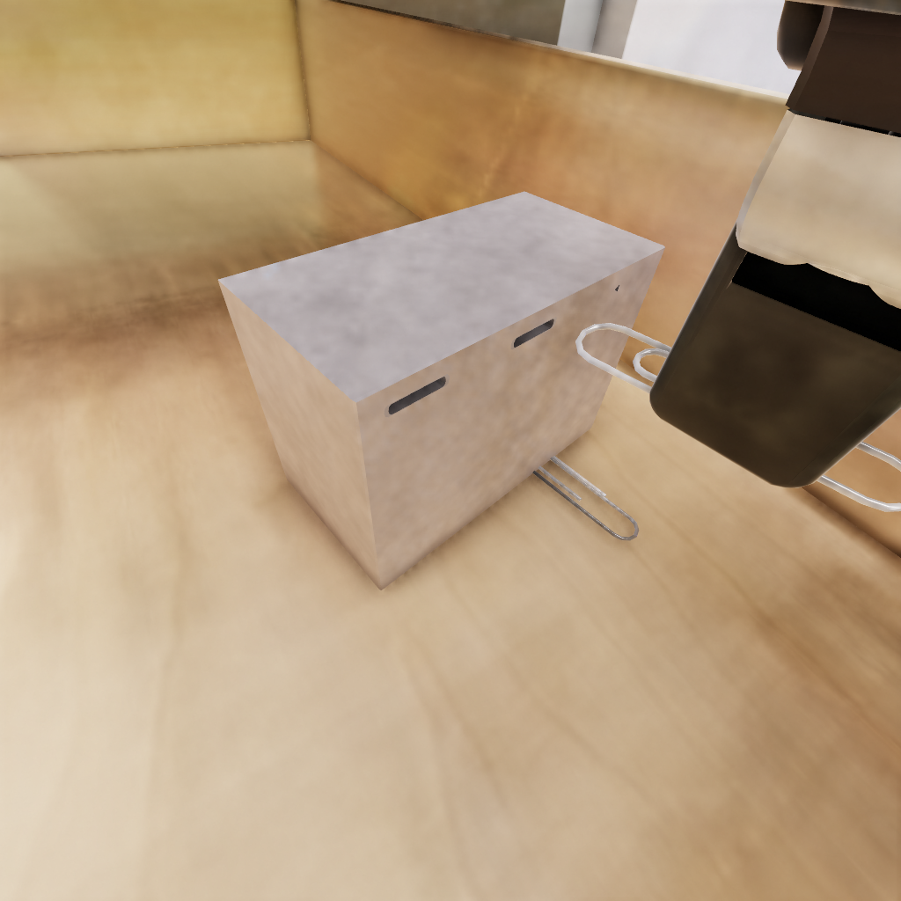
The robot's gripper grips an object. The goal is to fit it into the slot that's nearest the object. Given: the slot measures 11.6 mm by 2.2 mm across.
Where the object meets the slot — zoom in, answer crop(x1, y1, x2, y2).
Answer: crop(470, 180, 680, 390)
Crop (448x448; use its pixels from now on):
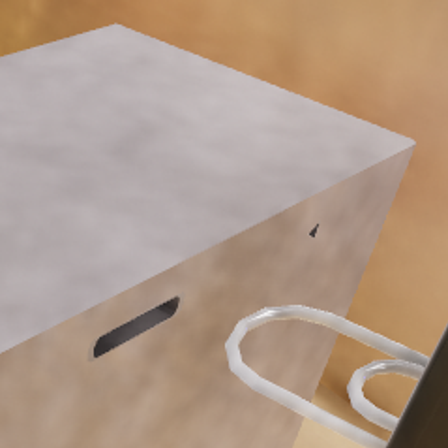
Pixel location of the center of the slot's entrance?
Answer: (137, 326)
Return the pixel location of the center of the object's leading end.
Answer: (237, 323)
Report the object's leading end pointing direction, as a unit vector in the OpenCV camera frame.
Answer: [-0.69, -0.54, 0.49]
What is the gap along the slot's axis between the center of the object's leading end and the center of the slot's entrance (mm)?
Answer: 8
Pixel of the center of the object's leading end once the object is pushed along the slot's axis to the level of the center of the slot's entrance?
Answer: (160, 281)
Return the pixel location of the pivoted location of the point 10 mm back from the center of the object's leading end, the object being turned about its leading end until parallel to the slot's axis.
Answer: (344, 381)
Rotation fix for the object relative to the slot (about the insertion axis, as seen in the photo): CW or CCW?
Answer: CW
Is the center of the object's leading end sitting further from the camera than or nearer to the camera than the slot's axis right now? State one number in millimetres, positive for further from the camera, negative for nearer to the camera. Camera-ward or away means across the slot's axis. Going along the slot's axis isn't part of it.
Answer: 0
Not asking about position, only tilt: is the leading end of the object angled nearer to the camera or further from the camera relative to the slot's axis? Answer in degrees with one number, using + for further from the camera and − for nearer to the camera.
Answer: 1
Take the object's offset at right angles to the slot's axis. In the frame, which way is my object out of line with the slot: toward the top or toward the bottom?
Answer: top
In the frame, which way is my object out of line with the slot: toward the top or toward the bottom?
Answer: top
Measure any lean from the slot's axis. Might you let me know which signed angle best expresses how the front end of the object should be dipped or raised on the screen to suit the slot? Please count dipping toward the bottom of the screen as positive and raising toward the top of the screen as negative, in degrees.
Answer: -2°
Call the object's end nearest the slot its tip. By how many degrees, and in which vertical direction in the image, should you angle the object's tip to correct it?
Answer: 2° up
